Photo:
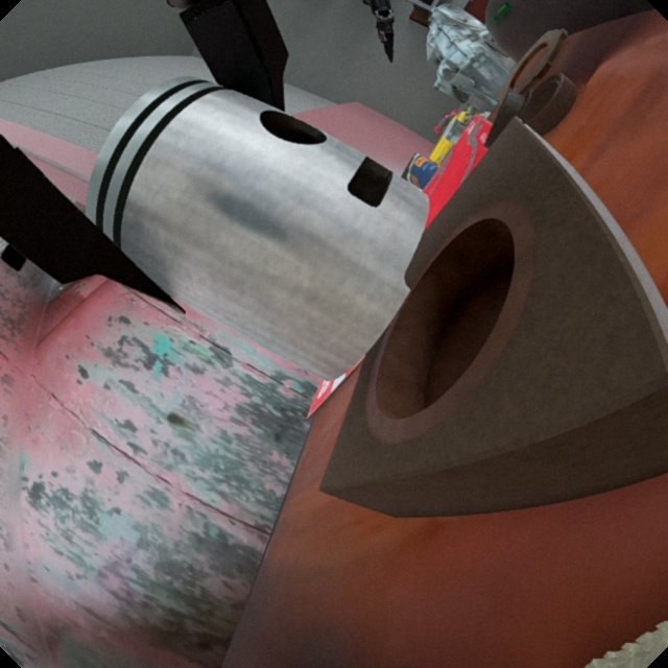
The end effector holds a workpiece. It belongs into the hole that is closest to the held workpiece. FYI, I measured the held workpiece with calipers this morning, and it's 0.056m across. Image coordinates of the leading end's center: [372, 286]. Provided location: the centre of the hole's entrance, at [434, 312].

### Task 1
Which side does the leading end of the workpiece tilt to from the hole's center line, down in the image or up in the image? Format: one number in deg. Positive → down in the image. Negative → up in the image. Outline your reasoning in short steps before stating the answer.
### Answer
Leading end at [372, 286]
50 mm back along its center line: [211, 196]
If it were straight, that would be at [212, 202]
The difference has a component of 5.5 px up in the image
At about 3.67 px/mm, that's 5.5 / 3.67 = 1.5 mm
Its rear end leans asin(1.5 / 50) = 2° that way, so its leading end points down in the image
So: 2
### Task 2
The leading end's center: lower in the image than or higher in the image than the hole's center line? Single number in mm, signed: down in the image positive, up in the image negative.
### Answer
2.2
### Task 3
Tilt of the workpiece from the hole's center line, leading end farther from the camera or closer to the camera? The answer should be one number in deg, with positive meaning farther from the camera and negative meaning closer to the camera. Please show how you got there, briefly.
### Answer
If it were straight, the workpiece would be seen about 81° from end-on
It's seen about 77° from end-on
Its rear end leans 81 - 77 = 4° closer to the camera, so its leading end points farther from the camera
So: 4
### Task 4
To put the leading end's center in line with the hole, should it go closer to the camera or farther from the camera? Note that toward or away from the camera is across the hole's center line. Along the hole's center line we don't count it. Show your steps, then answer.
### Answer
Leading end at [372, 286], hole at [434, 312]
Gap along the axis ≈ 15.6 mm
Pushed straight in, it lands at [420, 314]
Its miss has a component of 11.4 px farther from the camera
Scale that way ≈ 1.27 px/mm
Offset = 11.4 / 1.27 = 9.0 mm
So: Closer
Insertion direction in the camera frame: [0.88, 0.47, 0.12]
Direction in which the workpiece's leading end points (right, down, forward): [0.86, 0.47, 0.20]
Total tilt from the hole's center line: 4 deg
